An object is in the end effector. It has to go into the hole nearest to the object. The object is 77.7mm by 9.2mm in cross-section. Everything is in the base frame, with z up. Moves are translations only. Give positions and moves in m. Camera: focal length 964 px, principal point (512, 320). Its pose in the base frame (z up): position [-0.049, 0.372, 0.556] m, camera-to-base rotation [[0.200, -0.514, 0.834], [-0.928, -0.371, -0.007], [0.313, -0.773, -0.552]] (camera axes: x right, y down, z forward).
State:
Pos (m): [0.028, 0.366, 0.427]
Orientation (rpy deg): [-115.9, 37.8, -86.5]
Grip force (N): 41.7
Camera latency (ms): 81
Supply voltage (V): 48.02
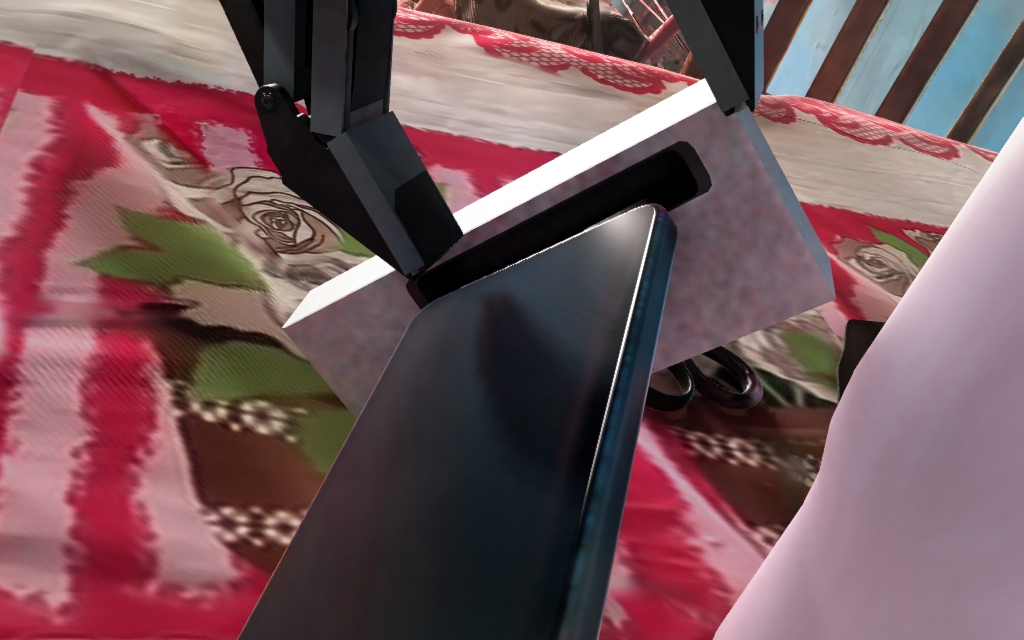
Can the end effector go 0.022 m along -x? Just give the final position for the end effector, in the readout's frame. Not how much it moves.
[0.006, 0.366, 0.427]
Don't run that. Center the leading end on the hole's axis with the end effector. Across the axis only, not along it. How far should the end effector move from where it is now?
[0.000, 0.000, 0.000]
